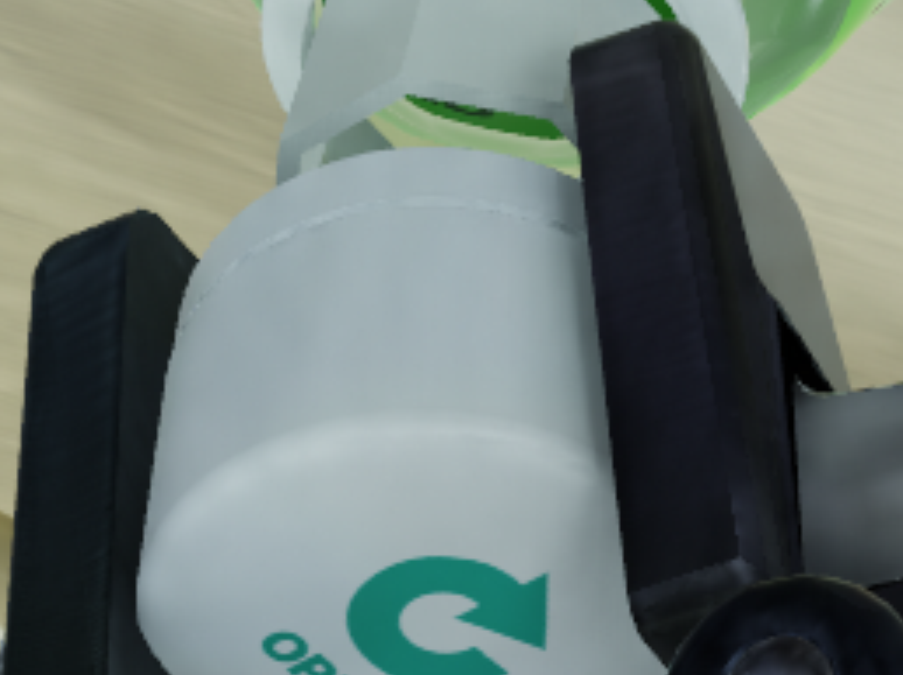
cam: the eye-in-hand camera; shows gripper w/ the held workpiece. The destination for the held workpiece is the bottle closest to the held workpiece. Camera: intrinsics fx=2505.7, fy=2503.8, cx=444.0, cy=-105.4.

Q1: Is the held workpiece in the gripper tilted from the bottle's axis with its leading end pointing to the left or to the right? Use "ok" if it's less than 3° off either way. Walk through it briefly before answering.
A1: Leading end at (437, 344)
20 mm back along its center line: (425, 622)
If it were straight, that would be at (375, 617)
The difference has a component of 50.1 px to the right
At about 19.78 px/mm, that's 50.1 / 19.78 = 2.5 mm
Its back end leans asin(2.5 / 20) = 7° that way, so its leading end points to the left
Final answer: Left
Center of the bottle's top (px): (462, 237)
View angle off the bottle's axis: 42°
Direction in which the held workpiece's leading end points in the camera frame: [0.03, -0.55, 0.83]
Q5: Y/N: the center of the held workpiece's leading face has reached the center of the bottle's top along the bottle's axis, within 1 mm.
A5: No
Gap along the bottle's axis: 9.0 mm
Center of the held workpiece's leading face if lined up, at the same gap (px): (438, 341)
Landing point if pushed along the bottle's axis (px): (461, 241)
